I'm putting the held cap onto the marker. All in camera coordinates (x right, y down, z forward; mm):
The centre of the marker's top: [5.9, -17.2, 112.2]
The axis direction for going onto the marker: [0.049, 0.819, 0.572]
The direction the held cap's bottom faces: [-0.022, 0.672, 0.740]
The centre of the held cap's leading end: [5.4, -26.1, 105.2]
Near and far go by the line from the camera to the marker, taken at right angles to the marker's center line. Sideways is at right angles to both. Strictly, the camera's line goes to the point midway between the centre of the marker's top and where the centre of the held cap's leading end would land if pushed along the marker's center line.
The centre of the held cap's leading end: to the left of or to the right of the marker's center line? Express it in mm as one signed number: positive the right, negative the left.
0

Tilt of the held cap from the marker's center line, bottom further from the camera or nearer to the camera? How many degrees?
Further, 12.7 deg

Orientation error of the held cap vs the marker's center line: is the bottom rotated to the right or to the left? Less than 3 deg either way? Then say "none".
Left

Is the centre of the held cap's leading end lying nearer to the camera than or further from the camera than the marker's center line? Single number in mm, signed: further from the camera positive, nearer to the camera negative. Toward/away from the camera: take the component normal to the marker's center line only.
-1
